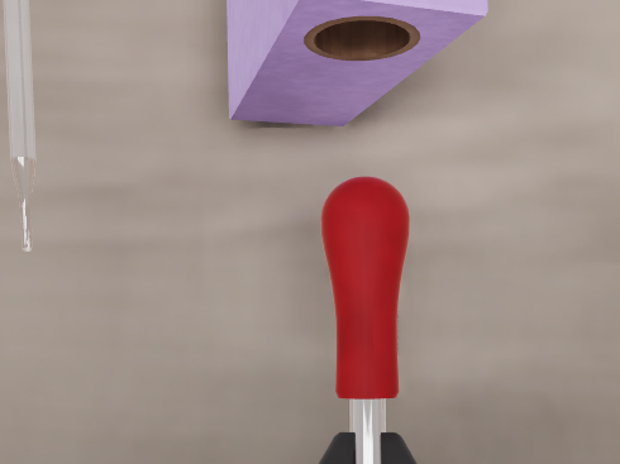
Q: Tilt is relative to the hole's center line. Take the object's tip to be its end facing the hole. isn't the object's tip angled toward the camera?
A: no
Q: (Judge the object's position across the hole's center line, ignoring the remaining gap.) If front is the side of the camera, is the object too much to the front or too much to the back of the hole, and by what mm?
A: Too much to the back, 4.7 mm.
